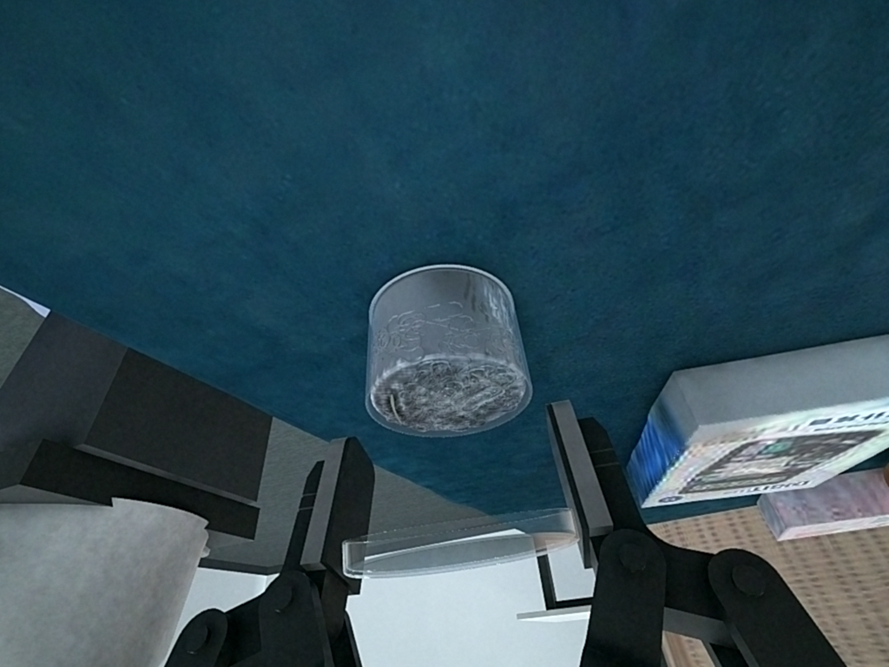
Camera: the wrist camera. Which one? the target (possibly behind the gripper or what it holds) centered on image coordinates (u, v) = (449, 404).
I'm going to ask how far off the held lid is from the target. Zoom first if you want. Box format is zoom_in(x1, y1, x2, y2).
zoom_in(260, 200, 650, 590)
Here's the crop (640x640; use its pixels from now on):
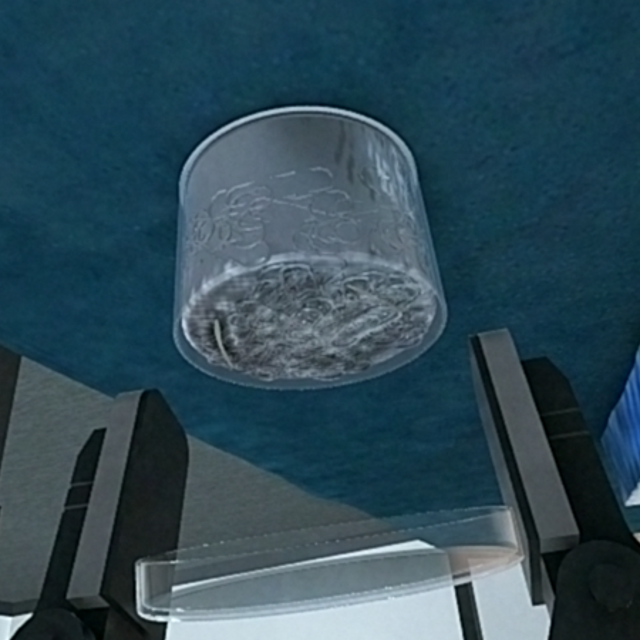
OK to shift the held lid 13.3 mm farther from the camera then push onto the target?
No. Tilt the held lid's tail end 3 degrees left and 15 degrees closer to the camera, pivoting on its leading end. Then make that move, and slide it straight on.
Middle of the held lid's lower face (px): (325, 532)
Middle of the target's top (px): (311, 335)
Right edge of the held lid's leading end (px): (507, 505)
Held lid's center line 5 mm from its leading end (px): (330, 566)
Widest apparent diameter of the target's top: 275 px
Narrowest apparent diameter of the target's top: 132 px
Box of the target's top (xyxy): [172, 259, 447, 391]
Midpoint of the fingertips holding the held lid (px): (317, 399)
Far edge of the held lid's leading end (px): (323, 526)
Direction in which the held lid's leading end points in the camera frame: [-0.13, -0.92, 0.37]
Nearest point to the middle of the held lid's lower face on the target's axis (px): (329, 550)
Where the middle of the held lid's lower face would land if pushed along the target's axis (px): (306, 304)
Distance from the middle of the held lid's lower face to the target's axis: 13.3 mm
